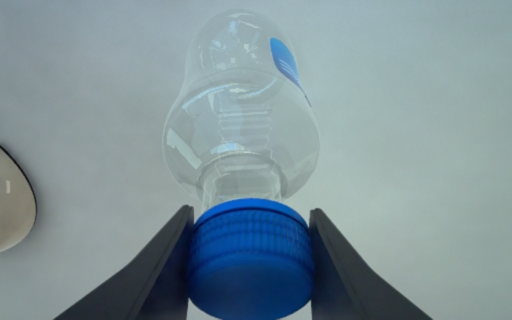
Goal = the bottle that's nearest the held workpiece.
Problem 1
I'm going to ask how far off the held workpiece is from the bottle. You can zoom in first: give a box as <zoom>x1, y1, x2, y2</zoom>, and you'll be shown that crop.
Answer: <zoom>160, 80, 400, 320</zoom>
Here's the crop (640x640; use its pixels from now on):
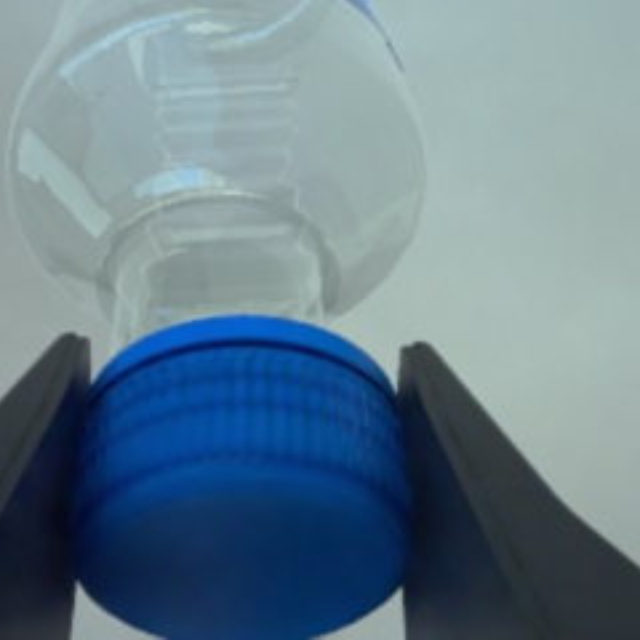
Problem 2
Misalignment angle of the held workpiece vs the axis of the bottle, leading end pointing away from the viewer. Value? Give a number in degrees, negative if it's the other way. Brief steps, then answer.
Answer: If it were straight, the held workpiece would be seen about 50° from end-on
It's seen about 53° from end-on
Its rear end leans 53 - 50 = 3° away from the viewer, so its leading end points toward the viewer
Answer: -3
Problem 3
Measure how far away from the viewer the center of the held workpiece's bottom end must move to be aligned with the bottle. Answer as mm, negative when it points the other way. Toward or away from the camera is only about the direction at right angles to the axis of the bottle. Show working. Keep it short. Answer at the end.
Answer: Leading end at (241, 421), bottle at (218, 382)
Gap along the axis ≈ 13.6 mm
Pushed straight on, it lands at (239, 327)
Its miss has a component of 55.1 px toward the viewer
Scale that way ≈ 5.98 px/mm
Offset = 55.1 / 5.98 = 9.2 mm
Answer: 9.2
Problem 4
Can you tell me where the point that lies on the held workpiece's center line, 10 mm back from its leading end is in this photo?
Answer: (242, 509)
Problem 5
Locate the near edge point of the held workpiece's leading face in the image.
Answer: (241, 313)
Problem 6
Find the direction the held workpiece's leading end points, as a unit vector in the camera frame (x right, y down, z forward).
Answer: [-0.02, -0.65, 0.76]
